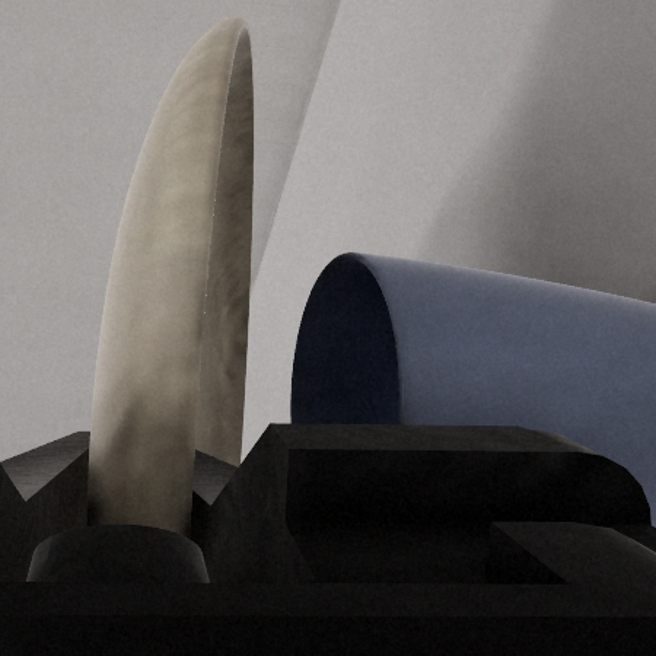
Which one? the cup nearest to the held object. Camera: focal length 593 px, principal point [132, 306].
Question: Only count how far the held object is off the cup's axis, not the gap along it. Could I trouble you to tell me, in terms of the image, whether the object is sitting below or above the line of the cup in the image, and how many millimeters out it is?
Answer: Below, 3.1 mm
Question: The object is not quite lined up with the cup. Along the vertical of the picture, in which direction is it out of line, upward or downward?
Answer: Downward
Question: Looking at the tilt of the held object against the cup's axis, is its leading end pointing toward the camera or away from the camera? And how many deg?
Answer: Toward, 14°
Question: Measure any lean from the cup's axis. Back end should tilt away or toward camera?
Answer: toward
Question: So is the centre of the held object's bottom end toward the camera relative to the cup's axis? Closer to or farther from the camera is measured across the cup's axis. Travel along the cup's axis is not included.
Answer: No
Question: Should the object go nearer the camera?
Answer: Yes
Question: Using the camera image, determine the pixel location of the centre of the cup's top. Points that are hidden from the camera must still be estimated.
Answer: [333, 396]
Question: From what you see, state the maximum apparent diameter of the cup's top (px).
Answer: 301 px
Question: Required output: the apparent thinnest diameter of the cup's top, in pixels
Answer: 112 px
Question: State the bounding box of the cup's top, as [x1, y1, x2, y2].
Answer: [290, 252, 403, 553]
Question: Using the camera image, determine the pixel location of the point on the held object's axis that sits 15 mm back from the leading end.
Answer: [181, 396]
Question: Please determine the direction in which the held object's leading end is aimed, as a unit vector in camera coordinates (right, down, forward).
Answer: [0.97, 0.05, -0.22]
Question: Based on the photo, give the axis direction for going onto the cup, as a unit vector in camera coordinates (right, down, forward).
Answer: [1.00, 0.08, 0.02]
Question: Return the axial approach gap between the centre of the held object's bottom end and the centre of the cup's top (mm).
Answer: 24.8 mm
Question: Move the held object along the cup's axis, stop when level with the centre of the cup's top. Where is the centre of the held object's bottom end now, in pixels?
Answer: [321, 406]
